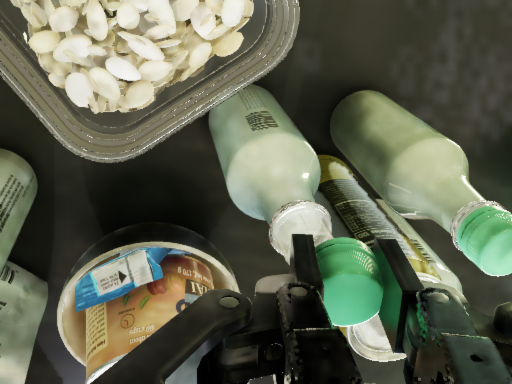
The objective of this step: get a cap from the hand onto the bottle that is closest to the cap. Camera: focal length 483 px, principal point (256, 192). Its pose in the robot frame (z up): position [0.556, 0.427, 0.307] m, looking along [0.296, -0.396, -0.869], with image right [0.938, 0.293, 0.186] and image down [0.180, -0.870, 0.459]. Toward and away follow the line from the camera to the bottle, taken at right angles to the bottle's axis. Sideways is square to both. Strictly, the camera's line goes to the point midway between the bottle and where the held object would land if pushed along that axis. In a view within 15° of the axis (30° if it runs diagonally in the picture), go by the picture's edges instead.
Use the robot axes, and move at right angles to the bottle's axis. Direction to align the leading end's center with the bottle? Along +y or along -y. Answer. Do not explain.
-y
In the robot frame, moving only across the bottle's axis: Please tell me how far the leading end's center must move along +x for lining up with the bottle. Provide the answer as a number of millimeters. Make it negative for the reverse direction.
-5.9
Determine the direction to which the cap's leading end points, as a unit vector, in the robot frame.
[0.19, 0.10, -0.98]
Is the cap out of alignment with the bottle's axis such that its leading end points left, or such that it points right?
Right
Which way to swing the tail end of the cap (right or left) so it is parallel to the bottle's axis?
Right
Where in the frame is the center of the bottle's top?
(312, 253)
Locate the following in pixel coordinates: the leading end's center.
(340, 265)
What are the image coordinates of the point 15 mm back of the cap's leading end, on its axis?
(346, 293)
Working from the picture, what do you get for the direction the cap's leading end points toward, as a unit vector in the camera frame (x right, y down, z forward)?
[0.02, -0.50, 0.86]
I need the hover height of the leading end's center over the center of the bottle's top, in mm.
11.8 mm
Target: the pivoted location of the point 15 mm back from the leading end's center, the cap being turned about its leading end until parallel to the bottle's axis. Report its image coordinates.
(355, 291)
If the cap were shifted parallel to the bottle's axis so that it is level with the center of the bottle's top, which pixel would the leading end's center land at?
(329, 247)
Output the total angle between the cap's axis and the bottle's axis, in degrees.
12 degrees
